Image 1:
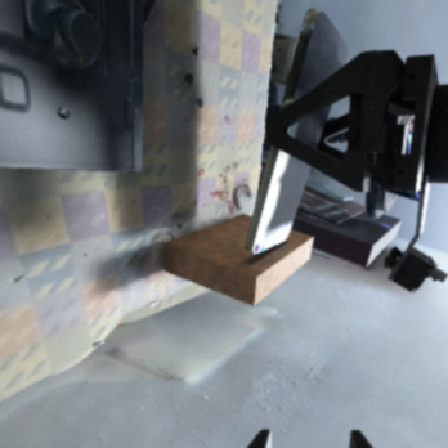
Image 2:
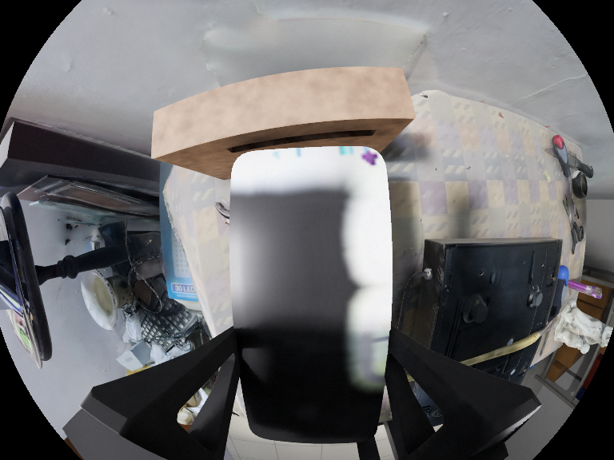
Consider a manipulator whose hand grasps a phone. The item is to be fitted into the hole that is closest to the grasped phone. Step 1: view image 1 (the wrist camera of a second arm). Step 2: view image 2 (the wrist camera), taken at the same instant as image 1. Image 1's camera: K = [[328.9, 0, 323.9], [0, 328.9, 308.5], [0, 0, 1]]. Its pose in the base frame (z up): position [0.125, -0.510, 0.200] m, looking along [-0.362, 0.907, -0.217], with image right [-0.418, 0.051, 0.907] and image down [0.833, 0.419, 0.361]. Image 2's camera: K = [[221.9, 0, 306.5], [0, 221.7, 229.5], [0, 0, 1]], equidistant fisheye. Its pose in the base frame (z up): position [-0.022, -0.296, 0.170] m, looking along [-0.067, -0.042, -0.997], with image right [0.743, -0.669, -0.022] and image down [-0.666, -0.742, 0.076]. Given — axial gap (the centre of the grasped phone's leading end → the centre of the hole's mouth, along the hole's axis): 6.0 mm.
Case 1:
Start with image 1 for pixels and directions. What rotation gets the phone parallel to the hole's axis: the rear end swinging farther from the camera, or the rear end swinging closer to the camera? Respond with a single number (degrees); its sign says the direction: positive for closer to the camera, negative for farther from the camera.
1
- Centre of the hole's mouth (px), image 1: [267, 251]
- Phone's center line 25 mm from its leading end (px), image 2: [308, 203]
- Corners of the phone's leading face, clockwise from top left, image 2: [242, 151], [373, 145], [369, 152], [247, 157]
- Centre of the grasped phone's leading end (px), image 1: [267, 245]
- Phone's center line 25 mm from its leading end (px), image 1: [274, 219]
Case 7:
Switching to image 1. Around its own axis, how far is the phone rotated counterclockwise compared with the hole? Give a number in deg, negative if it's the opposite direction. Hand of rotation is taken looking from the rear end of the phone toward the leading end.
0
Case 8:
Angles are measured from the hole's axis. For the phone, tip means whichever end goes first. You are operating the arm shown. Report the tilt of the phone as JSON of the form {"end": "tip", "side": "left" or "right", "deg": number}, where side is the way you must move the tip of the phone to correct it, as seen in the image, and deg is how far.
{"end": "tip", "side": "right", "deg": 9}
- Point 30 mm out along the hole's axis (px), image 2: [307, 202]
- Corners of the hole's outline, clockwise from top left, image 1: [241, 262], [280, 239], [288, 241], [251, 265]
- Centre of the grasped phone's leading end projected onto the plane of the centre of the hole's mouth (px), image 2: [306, 137]
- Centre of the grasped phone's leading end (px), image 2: [307, 149]
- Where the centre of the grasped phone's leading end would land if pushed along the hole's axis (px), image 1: [266, 252]
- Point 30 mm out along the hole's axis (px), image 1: [271, 218]
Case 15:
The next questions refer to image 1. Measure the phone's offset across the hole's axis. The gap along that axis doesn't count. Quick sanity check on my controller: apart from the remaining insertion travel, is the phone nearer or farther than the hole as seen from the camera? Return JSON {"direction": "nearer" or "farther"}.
{"direction": "nearer"}
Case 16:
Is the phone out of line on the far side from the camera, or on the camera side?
On the camera side, 2.6 mm.
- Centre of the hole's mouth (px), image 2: [300, 138]
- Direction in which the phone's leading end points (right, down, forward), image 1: [-0.35, 0.81, 0.48]
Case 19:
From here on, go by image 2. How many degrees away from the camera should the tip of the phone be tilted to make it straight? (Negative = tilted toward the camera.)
-8°
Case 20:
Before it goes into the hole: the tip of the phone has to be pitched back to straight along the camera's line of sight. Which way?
Toward the lens
